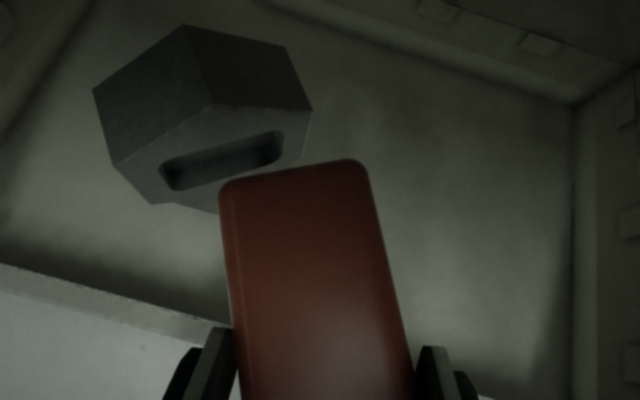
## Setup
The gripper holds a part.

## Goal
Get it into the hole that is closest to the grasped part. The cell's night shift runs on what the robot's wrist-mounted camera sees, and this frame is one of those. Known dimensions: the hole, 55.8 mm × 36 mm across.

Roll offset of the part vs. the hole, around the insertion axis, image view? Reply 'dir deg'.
ccw 11.0
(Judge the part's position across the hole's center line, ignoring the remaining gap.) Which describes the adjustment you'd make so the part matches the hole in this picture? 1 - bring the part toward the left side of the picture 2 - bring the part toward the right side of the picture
1
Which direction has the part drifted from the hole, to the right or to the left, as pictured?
It has drifted to the right.
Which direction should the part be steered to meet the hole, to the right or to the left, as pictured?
It should be steered to the left.
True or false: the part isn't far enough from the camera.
True
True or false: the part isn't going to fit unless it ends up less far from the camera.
False
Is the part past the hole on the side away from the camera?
No
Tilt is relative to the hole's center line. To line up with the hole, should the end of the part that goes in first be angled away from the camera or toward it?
away
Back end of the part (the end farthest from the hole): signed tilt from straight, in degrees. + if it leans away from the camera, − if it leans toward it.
1.5°
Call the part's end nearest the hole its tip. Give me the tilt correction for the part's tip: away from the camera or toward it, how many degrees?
Away from the camera, 1.5°
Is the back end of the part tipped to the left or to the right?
left
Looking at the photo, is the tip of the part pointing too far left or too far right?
It's pointing too far right.
